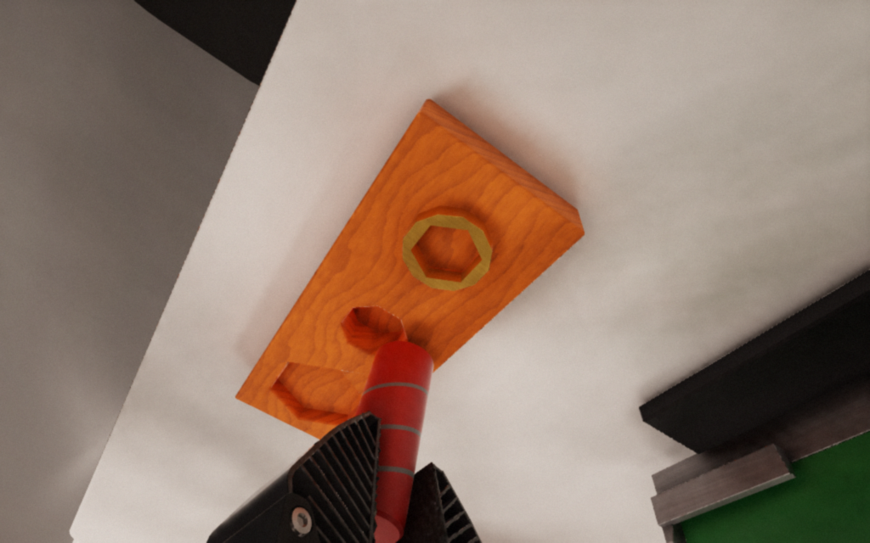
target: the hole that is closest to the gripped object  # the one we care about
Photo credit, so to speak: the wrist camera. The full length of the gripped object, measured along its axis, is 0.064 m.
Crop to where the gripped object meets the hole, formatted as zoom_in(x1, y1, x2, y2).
zoom_in(300, 270, 530, 500)
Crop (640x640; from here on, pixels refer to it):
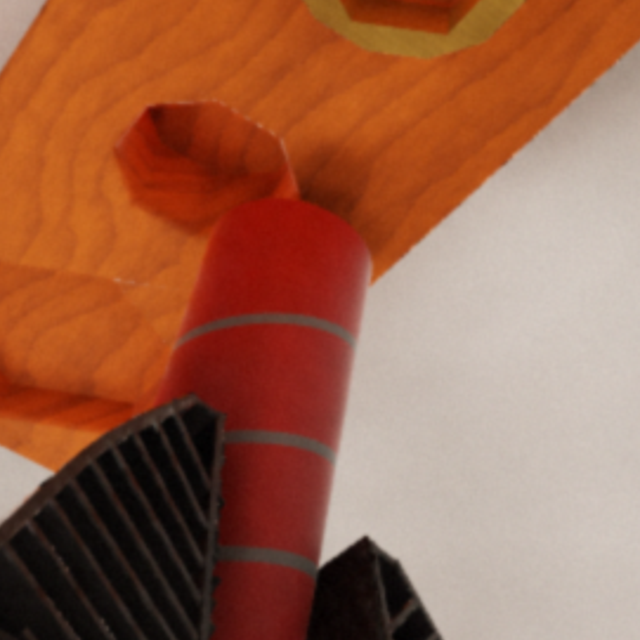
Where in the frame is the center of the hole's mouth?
(204, 173)
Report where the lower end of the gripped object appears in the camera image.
(291, 253)
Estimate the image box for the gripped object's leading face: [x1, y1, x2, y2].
[210, 193, 372, 308]
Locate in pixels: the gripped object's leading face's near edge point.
(310, 198)
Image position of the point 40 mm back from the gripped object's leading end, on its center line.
(226, 505)
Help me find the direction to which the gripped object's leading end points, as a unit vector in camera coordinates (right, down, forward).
[0.13, -0.58, 0.81]
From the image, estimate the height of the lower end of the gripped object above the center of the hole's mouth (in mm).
8.2 mm
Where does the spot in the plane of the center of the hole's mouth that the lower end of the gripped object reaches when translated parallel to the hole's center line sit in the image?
(301, 213)
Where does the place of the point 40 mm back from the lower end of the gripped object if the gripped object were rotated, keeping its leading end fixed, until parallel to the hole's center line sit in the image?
(226, 503)
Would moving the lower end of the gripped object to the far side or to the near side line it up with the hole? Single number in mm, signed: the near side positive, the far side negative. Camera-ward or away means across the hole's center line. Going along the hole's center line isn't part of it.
2.1
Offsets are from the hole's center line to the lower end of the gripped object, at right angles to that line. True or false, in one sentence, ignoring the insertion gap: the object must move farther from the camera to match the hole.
False, it must not move farther from the camera.
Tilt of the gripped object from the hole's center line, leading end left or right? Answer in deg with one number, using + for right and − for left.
-0.2
